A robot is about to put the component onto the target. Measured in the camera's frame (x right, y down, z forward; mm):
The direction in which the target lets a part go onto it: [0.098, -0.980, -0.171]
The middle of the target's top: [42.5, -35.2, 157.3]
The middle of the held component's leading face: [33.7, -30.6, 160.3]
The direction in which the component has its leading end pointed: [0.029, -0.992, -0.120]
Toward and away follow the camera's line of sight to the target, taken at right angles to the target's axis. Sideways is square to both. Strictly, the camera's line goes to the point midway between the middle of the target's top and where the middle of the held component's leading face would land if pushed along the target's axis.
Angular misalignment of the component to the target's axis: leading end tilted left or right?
left

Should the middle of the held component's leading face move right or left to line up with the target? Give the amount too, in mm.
right, 8 mm

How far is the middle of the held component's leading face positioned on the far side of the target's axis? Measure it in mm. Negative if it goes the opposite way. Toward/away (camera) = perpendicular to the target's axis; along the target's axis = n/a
0

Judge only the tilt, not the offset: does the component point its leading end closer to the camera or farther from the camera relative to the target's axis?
farther
